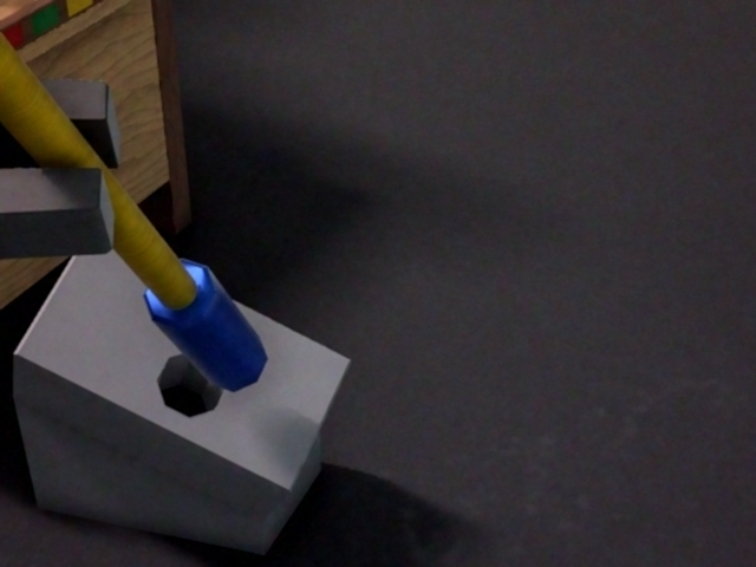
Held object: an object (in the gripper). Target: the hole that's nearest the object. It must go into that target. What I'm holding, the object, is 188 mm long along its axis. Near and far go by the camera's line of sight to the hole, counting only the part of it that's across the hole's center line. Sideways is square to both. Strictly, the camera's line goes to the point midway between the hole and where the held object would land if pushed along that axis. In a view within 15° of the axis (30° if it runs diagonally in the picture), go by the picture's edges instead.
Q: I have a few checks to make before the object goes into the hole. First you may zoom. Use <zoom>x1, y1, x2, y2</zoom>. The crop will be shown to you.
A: <zoom>50, 260, 320, 530</zoom>
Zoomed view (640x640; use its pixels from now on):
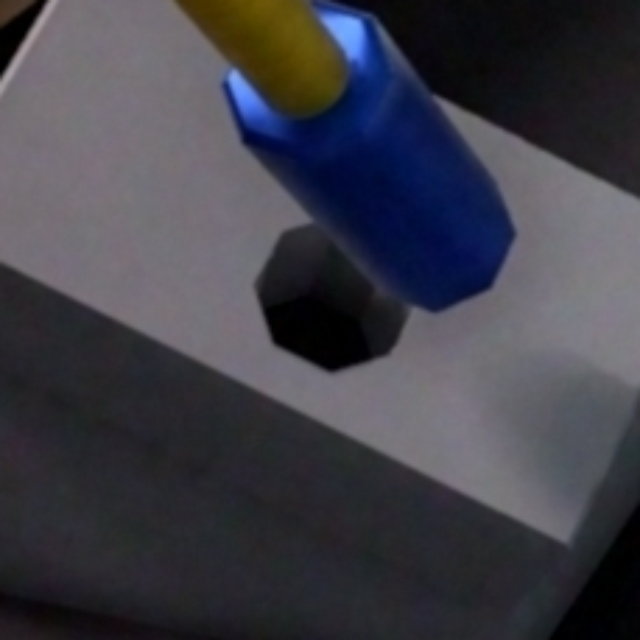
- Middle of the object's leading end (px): (443,242)
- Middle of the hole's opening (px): (336,292)
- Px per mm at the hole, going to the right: 10.1
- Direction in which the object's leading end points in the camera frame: [0.18, 0.39, 0.90]
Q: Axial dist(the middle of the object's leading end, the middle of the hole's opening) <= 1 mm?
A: No
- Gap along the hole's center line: 15.8 mm
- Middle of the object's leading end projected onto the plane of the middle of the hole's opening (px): (417,289)
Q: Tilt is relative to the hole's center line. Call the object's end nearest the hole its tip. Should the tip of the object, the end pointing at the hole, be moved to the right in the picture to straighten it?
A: No
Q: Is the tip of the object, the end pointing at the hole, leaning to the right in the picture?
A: Yes
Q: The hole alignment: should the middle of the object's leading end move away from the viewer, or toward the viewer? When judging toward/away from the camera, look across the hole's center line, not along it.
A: Toward
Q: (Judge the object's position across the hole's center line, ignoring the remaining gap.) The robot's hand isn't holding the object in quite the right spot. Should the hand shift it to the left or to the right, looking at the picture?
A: It should shift it to the left.
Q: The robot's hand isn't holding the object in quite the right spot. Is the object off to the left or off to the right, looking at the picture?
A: It's off to the right.
